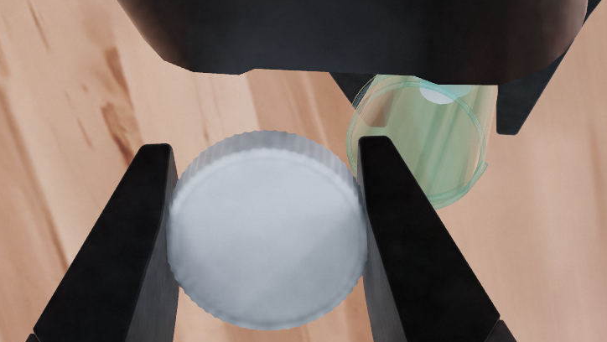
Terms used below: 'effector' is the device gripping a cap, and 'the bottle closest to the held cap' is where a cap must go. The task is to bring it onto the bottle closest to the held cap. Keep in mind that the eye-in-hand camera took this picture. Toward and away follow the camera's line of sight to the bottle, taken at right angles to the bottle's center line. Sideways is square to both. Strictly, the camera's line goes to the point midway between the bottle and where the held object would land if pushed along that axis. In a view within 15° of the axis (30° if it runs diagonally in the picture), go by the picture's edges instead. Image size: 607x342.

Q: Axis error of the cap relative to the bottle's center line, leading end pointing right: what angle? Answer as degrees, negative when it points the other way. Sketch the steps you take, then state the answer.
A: Leading end at [267, 221]
10 mm back along its center line: [265, 257]
If it were straight, that would be at [246, 254]
The difference has a component of 18.2 px right
At about 8.09 px/mm, that's 18.2 / 8.09 = 2.2 mm
Its rear end leans asin(2.2 / 10) = 13° that way, so its leading end points left
=> -13
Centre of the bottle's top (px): [414, 148]
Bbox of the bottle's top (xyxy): [346, 82, 485, 211]
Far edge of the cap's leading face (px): [232, 300]
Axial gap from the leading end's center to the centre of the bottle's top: 37.9 mm
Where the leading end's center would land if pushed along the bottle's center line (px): [326, 126]
